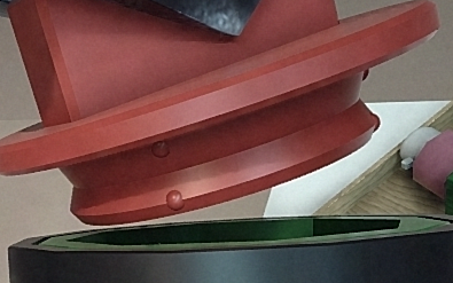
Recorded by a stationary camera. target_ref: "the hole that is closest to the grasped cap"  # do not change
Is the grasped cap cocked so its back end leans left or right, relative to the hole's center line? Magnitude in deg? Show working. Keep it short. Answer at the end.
Leading end at (217, 176)
20 mm back along its center line: (178, 31)
If it were straight, that would be at (213, 25)
The difference has a component of 34.8 px left
At about 7.85 px/mm, that's 34.8 / 7.85 = 4.4 mm
Its back end leans asin(4.4 / 20) = 13° that way, so its leading end points right
Final answer: 13° left
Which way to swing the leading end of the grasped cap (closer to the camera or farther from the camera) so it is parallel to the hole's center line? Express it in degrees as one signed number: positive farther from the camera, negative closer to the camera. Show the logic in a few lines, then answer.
If it were straight, the grasped cap would be seen about 90° from end-on
It's seen about 81° from end-on
Its back end leans 90 - 81 = 9° closer to the camera, so its leading end points farther from the camera
Final answer: -9
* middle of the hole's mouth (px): (229, 230)
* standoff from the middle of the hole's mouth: 7.6 mm
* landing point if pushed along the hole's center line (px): (218, 231)
